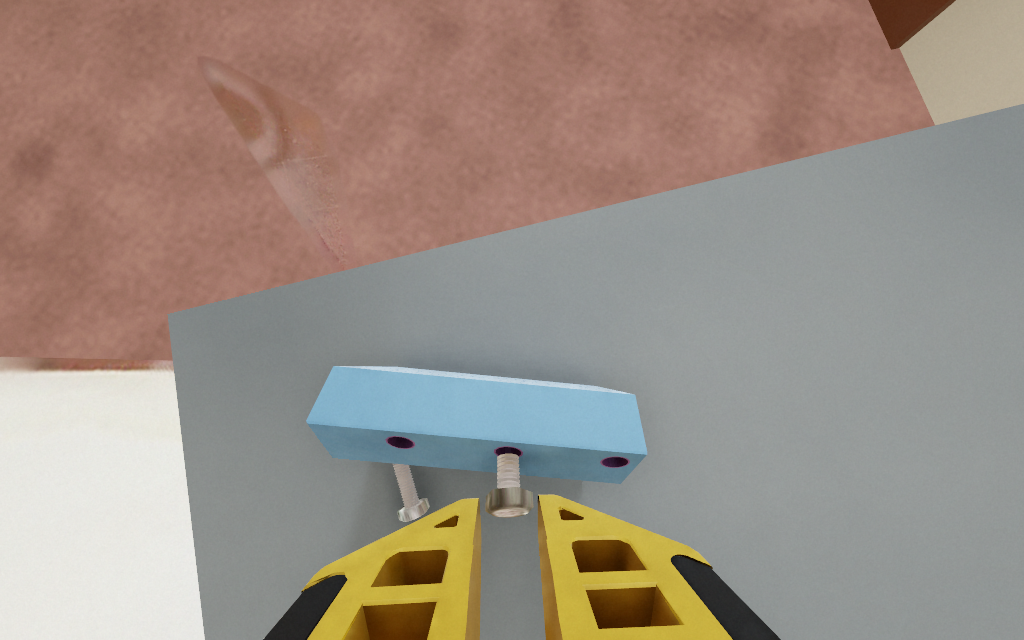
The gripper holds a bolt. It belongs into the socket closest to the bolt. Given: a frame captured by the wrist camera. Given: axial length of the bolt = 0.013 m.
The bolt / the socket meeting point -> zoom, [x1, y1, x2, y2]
[450, 420, 570, 540]
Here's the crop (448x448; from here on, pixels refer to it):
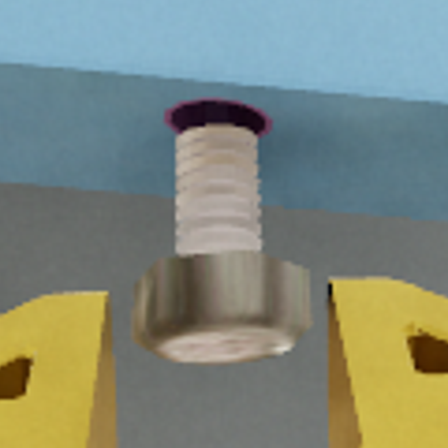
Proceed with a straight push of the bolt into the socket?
Not yet. Tilt the bolt's rear end 5° left, pivoting on its leading end. Move the bolt 2.5 mm closer to the camera. Then guide it straight in.
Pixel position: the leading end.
(216, 141)
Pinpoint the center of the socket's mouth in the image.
(217, 121)
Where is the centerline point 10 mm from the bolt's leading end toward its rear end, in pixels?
(220, 294)
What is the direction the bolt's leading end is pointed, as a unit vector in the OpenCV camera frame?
[-0.03, -0.73, 0.68]
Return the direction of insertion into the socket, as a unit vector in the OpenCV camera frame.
[0.06, -0.72, 0.69]
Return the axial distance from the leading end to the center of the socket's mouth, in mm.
0.4 mm
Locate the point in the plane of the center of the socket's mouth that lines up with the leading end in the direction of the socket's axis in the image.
(216, 135)
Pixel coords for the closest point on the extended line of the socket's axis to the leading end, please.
(217, 127)
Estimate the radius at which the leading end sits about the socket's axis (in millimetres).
2.5 mm
